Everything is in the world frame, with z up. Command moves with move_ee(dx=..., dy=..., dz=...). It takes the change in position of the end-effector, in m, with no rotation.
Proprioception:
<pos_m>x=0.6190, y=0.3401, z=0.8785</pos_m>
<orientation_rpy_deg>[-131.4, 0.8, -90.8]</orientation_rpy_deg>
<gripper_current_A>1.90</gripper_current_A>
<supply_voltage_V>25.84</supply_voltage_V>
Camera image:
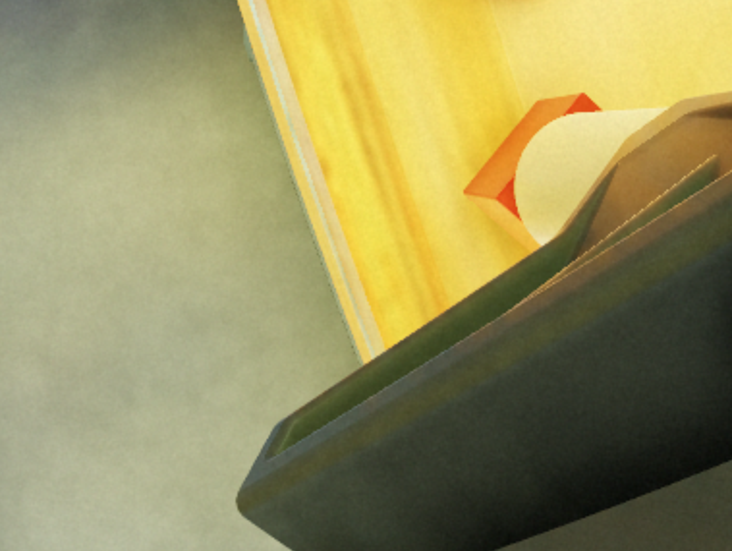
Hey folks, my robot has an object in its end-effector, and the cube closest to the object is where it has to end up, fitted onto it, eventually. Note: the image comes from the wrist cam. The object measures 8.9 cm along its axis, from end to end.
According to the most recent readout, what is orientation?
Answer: [-131.4, 0.8, -90.8]
